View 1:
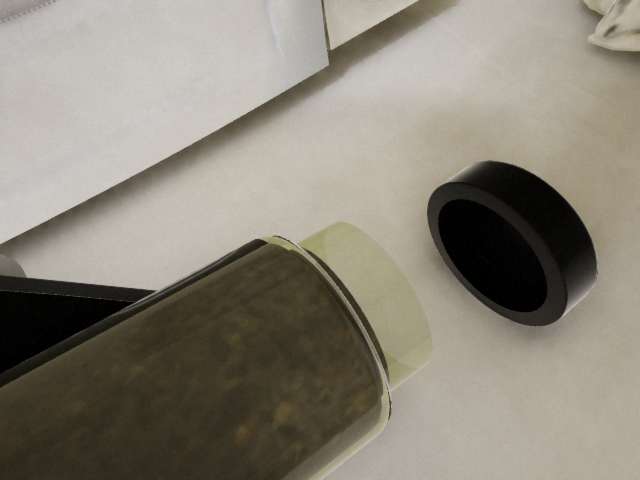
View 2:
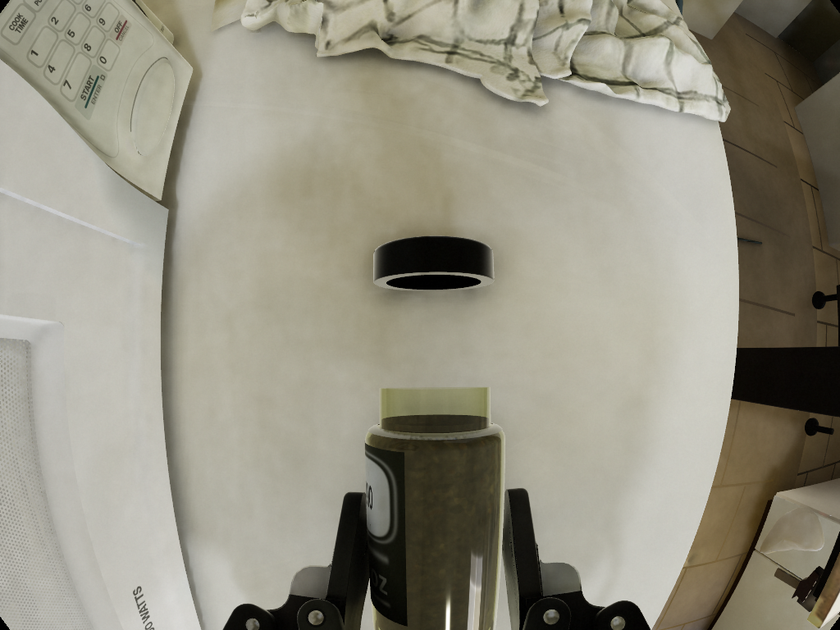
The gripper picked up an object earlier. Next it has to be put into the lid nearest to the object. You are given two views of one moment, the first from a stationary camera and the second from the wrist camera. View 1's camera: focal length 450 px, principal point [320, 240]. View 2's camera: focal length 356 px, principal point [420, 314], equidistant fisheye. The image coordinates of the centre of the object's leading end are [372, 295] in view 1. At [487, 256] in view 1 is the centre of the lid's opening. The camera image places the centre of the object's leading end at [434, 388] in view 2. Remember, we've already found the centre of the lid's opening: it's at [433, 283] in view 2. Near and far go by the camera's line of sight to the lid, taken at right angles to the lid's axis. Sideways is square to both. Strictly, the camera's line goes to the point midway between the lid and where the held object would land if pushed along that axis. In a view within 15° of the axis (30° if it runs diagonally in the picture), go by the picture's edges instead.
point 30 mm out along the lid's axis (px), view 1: [400, 324]
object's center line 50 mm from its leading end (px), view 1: [144, 443]
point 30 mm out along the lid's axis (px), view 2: [434, 364]
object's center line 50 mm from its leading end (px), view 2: [435, 536]
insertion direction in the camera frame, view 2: [-0.01, -1.00, 0.07]
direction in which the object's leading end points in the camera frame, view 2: [-0.01, -0.98, 0.19]
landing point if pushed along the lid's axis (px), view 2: [433, 273]
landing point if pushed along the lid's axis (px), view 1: [493, 205]
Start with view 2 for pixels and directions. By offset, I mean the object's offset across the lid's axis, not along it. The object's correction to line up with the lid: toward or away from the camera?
Away
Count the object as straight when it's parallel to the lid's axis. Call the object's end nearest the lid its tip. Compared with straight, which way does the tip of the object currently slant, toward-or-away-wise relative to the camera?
Away from the camera
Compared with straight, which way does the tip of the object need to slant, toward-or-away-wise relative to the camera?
Toward the camera
